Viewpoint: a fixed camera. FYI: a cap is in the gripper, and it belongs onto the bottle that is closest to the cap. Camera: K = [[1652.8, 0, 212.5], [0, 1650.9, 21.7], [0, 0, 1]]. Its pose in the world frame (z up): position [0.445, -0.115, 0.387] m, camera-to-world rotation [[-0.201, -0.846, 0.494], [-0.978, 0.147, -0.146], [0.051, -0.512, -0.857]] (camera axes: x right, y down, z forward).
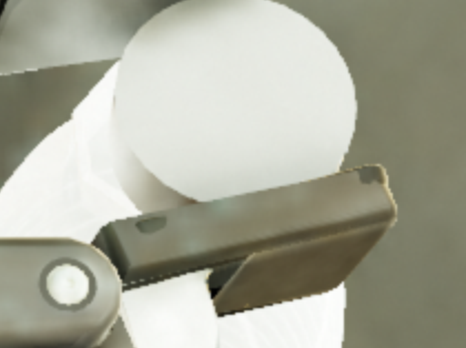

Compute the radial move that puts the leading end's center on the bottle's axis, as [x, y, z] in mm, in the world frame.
[3.5, 6.8, 0.0]
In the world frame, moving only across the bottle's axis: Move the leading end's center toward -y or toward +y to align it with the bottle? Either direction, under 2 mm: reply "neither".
+y
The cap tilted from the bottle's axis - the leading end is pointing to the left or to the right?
left
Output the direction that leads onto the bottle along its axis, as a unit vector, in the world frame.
[0.00, 0.00, -1.00]
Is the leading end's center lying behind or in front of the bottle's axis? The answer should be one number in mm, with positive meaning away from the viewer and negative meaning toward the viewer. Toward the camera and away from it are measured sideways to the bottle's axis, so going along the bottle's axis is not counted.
-1.5
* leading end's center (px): (223, 141)
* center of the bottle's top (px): (165, 134)
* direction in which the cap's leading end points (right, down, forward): [-0.13, 0.51, 0.85]
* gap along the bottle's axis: 2.4 mm
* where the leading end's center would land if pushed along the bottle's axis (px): (222, 149)
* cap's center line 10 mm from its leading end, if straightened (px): (228, 104)
